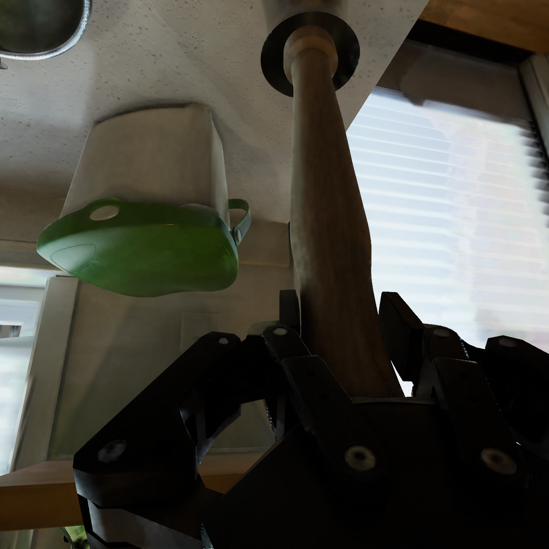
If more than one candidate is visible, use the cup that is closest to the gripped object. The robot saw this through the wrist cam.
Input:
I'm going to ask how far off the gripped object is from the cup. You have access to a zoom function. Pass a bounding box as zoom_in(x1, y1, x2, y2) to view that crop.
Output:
zoom_in(100, 0, 440, 340)
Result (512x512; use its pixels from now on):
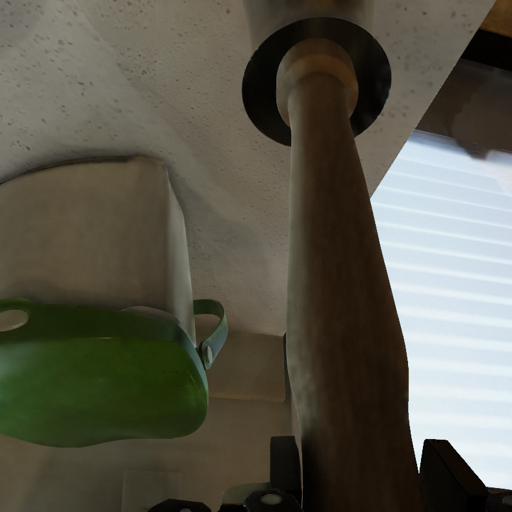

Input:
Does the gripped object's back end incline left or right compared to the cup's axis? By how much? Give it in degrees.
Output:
right, 1.1°

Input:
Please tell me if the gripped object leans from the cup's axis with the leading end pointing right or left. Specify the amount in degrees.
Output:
left, 1.1°

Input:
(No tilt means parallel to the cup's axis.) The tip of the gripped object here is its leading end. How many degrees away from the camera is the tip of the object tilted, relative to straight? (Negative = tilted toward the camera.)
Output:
13.8°

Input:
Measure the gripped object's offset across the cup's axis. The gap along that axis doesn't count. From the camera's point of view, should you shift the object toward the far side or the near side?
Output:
The far side
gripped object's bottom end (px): (314, 78)
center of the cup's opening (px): (316, 90)
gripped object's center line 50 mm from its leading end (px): (320, 131)
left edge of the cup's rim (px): (244, 99)
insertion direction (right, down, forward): [-0.01, -0.94, 0.35]
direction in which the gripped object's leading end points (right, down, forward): [0.00, -0.82, 0.57]
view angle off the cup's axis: 40.0°
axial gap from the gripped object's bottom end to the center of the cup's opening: 10 mm
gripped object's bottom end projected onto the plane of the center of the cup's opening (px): (313, 64)
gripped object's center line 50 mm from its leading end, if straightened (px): (319, 154)
